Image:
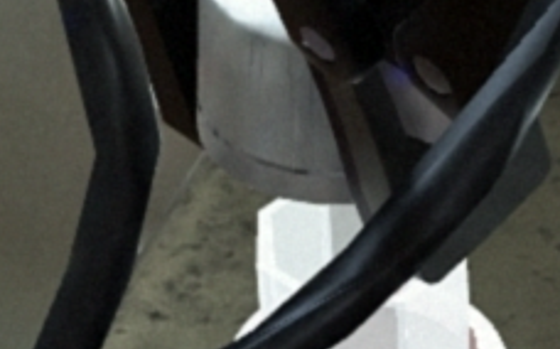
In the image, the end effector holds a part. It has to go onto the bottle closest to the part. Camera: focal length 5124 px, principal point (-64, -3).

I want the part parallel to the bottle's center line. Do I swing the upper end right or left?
Left
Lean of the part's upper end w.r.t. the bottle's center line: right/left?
Right
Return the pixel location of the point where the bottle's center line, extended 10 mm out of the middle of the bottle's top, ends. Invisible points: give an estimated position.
(356, 167)
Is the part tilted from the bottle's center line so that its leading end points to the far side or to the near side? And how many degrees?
3.8° to the near side
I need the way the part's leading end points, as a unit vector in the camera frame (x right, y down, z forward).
[0.03, 0.83, 0.55]
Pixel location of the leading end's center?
(334, 125)
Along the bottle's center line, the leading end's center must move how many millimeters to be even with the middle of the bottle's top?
8.8 mm
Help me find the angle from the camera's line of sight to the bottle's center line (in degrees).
49.8
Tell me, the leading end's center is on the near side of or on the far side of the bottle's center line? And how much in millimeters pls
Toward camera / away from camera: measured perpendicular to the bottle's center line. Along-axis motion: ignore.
9.2 mm to the far side
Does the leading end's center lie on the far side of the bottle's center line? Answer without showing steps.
Yes
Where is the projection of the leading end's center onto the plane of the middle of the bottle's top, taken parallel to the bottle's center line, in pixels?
(339, 184)
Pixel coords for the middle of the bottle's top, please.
(361, 235)
